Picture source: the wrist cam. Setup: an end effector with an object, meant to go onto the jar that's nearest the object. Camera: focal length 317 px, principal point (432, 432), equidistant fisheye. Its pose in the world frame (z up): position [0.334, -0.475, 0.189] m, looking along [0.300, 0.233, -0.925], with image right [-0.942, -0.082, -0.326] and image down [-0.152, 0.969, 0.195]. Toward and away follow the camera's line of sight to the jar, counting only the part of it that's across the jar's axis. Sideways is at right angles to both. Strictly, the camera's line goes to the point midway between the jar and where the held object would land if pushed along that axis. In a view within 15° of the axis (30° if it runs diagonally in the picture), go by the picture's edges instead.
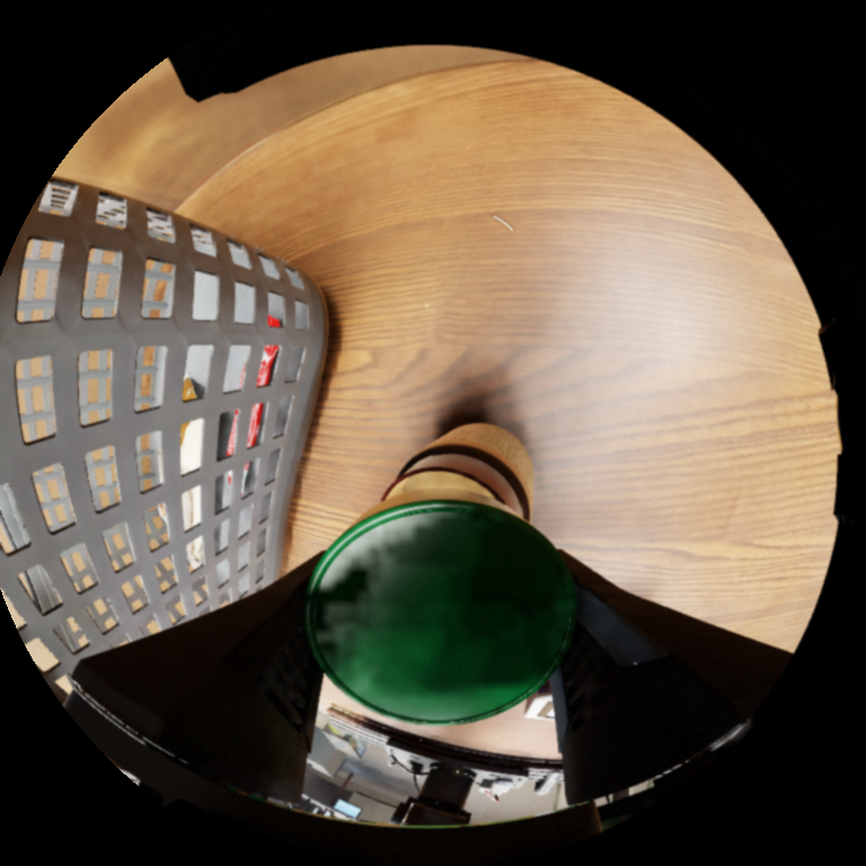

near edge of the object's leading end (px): (487, 496)
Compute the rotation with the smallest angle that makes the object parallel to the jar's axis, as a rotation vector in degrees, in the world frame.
[-18, 17, 0]
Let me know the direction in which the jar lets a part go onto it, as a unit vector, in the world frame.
[0.00, 0.00, -1.00]
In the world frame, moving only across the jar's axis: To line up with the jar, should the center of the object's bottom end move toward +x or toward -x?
+x
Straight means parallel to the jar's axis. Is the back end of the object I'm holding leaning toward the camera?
Yes.
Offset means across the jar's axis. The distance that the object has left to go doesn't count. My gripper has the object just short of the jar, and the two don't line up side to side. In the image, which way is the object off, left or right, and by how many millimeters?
Right, 9.6 mm
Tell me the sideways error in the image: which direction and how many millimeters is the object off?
Right, 9.6 mm
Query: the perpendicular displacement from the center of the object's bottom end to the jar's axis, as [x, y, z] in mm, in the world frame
[10.7, 2.1, 0.0]
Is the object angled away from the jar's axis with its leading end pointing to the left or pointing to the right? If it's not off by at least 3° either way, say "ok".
left
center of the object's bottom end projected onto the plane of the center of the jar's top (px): (469, 539)
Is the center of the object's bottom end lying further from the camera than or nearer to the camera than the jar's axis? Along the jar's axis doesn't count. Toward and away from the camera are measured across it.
nearer
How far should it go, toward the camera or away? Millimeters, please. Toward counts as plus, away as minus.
-5.2 mm
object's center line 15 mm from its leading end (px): (441, 626)
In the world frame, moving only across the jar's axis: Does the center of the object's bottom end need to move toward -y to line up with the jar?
no
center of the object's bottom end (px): (439, 600)
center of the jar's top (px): (443, 537)
